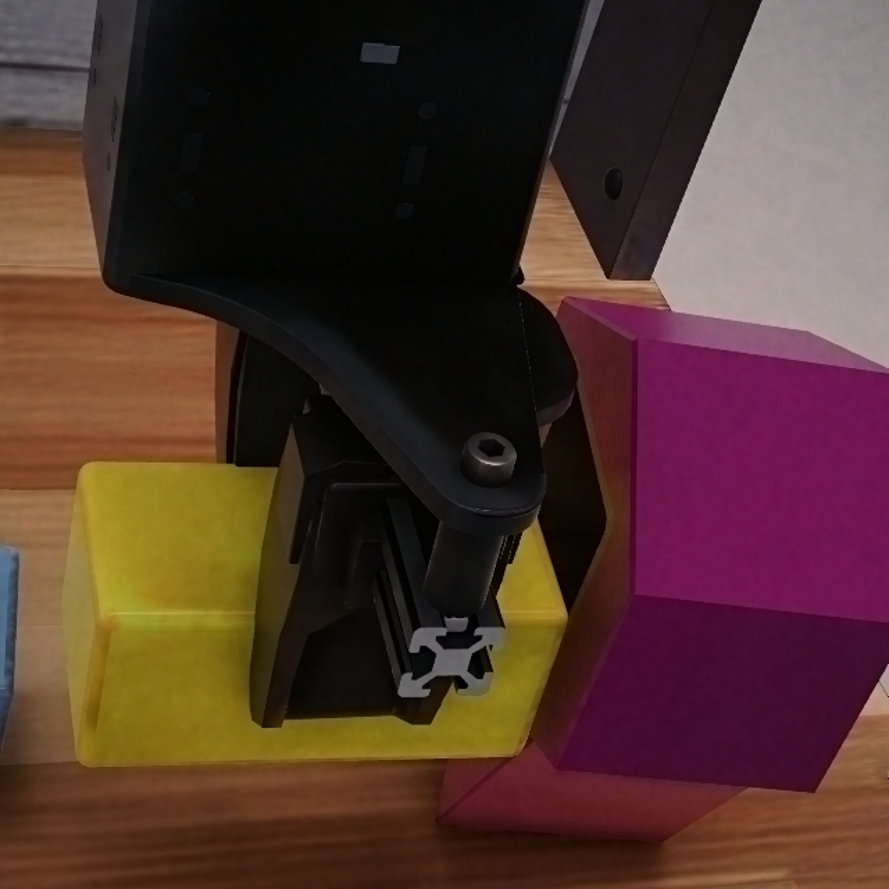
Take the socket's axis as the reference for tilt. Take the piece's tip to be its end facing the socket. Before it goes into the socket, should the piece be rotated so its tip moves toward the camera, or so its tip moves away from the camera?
It should be rotated so its tip moves toward the camera.
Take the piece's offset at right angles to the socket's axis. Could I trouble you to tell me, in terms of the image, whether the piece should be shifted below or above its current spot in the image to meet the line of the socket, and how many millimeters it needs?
Above, 12.3 mm
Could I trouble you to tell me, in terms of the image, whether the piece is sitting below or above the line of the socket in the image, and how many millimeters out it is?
Below, 12.3 mm
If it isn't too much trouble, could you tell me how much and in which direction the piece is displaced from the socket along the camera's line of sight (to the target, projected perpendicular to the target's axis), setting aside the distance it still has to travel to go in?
1.4 mm toward the camera
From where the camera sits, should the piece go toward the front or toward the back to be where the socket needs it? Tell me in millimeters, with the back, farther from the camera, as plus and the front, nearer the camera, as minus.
+1.4 mm
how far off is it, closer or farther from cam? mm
closer, 1.4 mm
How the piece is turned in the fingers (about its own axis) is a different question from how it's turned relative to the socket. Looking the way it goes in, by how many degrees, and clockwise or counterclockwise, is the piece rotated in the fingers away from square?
It's rotated 2° clockwise away from square.
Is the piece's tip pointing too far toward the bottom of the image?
No
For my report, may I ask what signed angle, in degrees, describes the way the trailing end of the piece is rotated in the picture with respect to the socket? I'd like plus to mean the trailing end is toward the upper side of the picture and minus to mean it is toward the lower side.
-6°
